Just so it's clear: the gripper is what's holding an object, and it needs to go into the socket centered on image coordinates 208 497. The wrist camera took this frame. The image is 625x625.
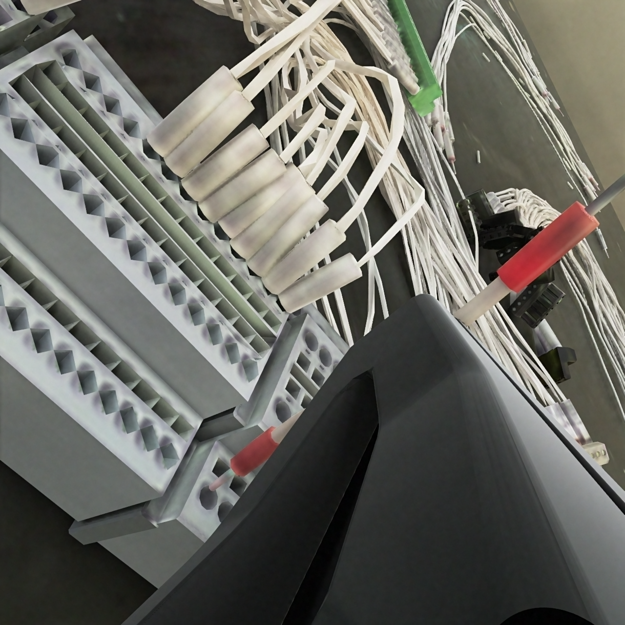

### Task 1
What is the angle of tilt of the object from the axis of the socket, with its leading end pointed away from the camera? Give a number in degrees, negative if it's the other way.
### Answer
3
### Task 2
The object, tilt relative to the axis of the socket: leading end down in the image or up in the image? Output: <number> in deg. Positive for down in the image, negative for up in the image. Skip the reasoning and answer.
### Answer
14
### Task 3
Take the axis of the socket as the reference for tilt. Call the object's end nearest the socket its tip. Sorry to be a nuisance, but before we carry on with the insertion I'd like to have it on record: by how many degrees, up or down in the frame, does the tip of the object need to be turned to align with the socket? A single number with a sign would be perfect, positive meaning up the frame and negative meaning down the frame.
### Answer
+14°
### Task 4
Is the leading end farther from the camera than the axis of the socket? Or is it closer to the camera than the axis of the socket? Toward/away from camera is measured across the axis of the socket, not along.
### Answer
Closer
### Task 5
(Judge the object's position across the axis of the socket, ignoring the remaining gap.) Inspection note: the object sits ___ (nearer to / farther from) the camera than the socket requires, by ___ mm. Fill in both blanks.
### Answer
Nearer to, 7.9 mm
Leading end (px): [211, 487]
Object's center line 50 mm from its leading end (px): [428, 323]
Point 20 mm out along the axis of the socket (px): [287, 475]
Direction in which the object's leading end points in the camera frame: [-0.64, 0.56, 0.53]
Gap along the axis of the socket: 9.9 mm
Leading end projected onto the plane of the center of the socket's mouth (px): [174, 498]
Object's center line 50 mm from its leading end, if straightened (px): [478, 410]
